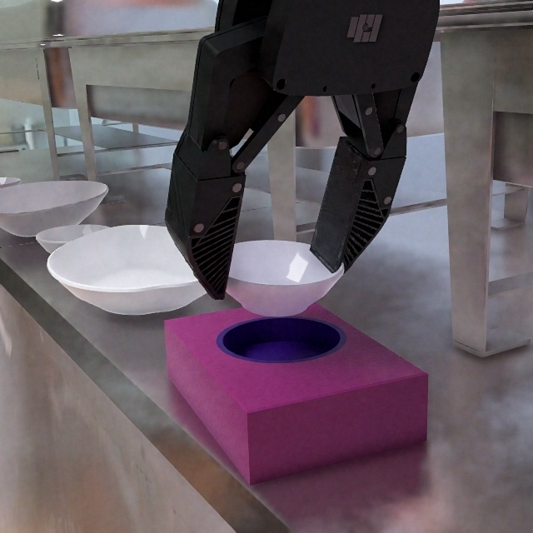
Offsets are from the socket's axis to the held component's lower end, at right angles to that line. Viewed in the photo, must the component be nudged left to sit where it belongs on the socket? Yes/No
No
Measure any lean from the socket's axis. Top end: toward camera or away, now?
toward
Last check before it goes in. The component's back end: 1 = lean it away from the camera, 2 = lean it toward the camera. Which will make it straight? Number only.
1
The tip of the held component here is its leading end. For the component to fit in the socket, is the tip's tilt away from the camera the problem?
Yes
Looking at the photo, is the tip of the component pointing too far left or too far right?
It's pointing too far left.
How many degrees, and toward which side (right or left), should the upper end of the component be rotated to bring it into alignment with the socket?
4° to the left
